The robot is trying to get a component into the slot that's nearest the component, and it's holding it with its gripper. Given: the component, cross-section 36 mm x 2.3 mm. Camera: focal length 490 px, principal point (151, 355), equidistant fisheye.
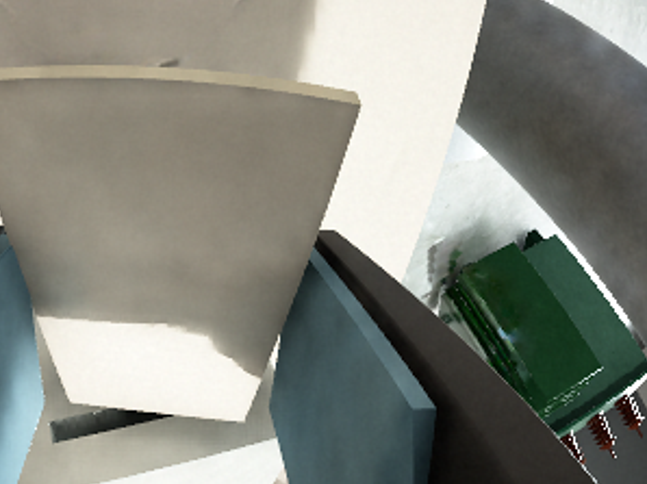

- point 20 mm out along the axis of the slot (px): (134, 361)
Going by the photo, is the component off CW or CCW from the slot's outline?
It's off 22° CW.
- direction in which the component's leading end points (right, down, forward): [0.01, 0.48, 0.88]
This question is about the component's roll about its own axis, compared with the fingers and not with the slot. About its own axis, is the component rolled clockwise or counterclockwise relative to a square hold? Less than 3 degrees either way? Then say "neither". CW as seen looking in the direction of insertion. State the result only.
clockwise
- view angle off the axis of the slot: 28 degrees
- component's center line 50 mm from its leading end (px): (154, 240)
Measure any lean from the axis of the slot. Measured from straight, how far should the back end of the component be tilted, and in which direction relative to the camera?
5°, away from the camera
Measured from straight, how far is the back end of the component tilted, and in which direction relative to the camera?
5°, toward the camera
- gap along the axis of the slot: 4.5 mm
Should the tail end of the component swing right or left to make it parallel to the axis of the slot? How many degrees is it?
0 degrees
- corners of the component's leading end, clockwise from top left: (72, 392), (243, 411), (243, 422), (70, 402)
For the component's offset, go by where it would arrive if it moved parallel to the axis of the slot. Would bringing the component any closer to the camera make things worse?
Yes
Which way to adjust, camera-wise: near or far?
Far.
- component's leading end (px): (156, 407)
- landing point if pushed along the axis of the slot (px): (156, 417)
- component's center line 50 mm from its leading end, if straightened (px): (151, 214)
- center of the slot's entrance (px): (139, 412)
